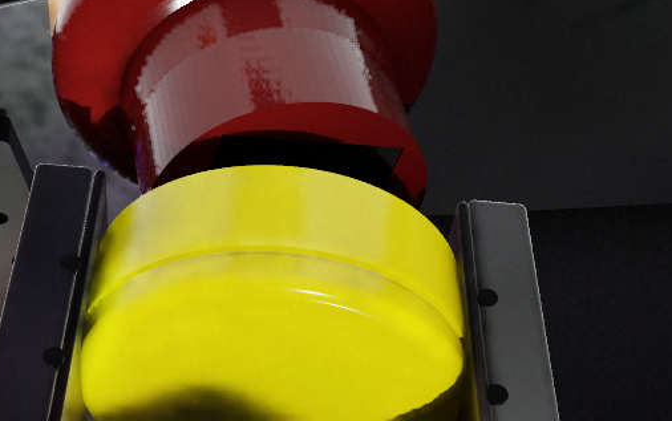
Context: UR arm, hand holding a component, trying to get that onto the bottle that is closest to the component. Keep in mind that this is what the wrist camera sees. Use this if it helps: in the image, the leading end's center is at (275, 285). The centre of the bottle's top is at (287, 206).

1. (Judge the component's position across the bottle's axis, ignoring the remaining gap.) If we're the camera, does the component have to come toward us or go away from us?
toward us

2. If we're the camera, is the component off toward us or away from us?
away from us

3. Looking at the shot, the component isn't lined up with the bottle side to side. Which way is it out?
Left

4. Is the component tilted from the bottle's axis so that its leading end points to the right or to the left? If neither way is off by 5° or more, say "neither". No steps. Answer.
Right

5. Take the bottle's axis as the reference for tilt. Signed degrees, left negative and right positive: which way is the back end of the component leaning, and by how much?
-13°
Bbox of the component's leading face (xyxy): [96, 165, 458, 382]
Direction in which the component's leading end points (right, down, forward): [0.08, -0.71, 0.70]
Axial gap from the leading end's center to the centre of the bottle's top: 8 mm
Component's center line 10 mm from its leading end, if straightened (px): (293, 362)
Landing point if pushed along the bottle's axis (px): (261, 229)
